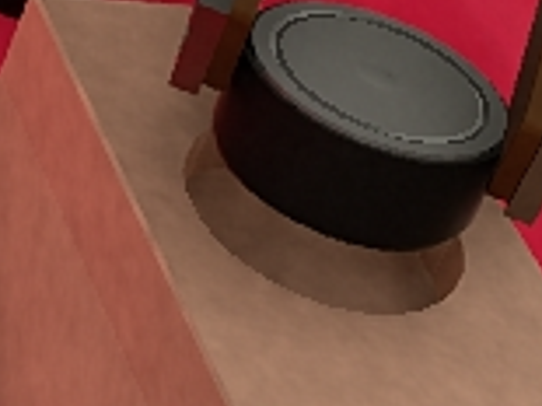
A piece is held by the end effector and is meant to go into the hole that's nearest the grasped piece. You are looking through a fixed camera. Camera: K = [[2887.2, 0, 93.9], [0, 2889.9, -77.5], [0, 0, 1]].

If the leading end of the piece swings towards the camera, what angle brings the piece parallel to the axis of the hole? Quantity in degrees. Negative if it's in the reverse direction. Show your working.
If it were straight, the piece would be seen about 58° from end-on
It's seen about 62° from end-on
Its tail end leans 62 - 58 = 4° farther from the camera, so its leading end points closer to the camera
Answer: -4
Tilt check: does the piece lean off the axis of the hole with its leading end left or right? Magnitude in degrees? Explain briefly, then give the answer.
Leading end at (340, 169)
10 mm back along its center line: (368, 102)
If it were straight, that would be at (369, 106)
The difference has a component of 2.5 px left
At about 8.31 px/mm, that's 2.5 / 8.31 = 0.3 mm
Its tail end leans asin(0.3 / 10) = 2° that way, so its leading end points right
Answer: 2° right
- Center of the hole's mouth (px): (324, 211)
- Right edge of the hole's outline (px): (461, 277)
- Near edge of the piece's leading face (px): (310, 232)
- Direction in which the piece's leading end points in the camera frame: [-0.31, 0.85, 0.43]
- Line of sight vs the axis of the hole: 57°
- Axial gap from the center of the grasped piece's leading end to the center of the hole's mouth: 6.4 mm
